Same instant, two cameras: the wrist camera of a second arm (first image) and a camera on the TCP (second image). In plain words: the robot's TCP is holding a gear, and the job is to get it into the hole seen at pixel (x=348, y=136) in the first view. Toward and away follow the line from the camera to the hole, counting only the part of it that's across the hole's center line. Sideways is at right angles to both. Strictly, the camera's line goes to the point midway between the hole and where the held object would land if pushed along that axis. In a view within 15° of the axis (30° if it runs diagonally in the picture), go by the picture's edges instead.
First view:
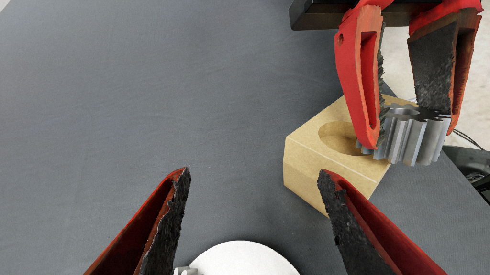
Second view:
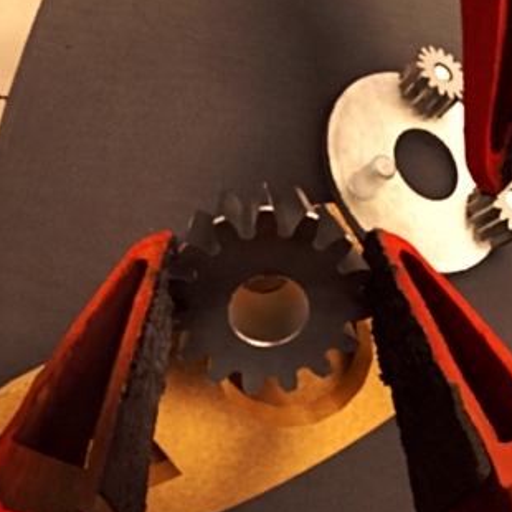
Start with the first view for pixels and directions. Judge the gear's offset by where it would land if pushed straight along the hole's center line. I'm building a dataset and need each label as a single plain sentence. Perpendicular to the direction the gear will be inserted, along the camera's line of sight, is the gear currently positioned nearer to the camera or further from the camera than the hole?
It is positioned nearer to the camera.
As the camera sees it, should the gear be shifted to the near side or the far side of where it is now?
the far side
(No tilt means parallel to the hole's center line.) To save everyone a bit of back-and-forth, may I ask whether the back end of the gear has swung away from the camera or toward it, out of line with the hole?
Away
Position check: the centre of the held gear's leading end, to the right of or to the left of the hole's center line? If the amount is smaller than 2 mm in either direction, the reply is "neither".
Right
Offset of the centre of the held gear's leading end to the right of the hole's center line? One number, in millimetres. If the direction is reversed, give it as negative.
27.6
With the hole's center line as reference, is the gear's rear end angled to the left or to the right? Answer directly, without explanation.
Left
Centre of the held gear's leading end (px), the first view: (392, 149)
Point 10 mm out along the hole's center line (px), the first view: (351, 125)
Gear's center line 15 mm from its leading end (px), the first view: (398, 127)
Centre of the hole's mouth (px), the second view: (296, 359)
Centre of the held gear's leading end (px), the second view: (262, 265)
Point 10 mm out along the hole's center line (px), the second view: (302, 371)
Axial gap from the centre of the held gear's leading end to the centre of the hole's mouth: 8.5 mm
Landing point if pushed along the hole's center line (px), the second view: (260, 261)
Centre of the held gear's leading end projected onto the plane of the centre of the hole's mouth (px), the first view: (387, 159)
